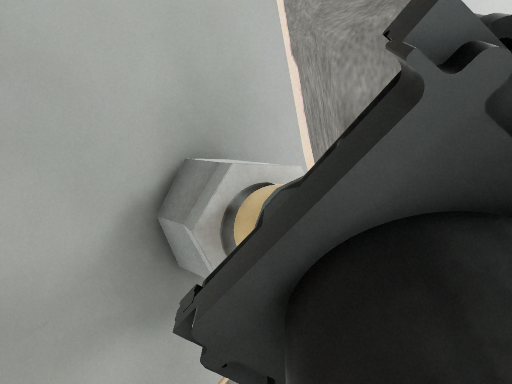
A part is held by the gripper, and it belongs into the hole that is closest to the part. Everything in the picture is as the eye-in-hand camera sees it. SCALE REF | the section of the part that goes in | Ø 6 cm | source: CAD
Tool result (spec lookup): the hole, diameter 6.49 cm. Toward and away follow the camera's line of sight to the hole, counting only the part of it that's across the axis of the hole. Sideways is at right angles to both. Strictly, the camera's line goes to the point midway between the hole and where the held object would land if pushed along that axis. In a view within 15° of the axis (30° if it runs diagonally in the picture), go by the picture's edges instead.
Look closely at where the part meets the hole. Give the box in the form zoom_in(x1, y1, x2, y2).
zoom_in(170, 130, 340, 300)
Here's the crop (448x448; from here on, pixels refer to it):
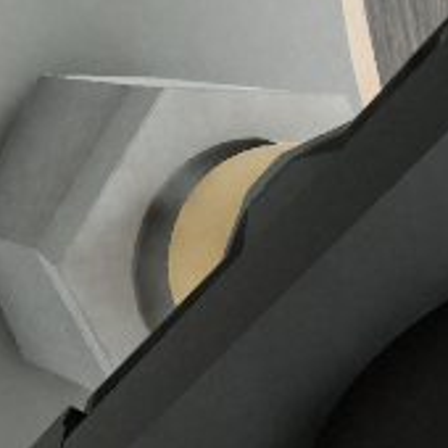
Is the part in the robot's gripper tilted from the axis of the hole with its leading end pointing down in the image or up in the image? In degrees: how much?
1° up
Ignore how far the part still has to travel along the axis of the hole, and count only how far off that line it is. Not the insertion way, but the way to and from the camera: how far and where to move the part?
1.8 mm closer to the camera
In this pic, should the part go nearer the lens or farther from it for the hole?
Nearer
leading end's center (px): (271,255)
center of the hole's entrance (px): (251,261)
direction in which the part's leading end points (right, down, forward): [-0.38, -0.10, 0.92]
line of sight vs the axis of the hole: 27°
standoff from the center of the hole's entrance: 5.8 mm
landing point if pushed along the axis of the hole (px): (262,251)
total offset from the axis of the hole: 3.9 mm
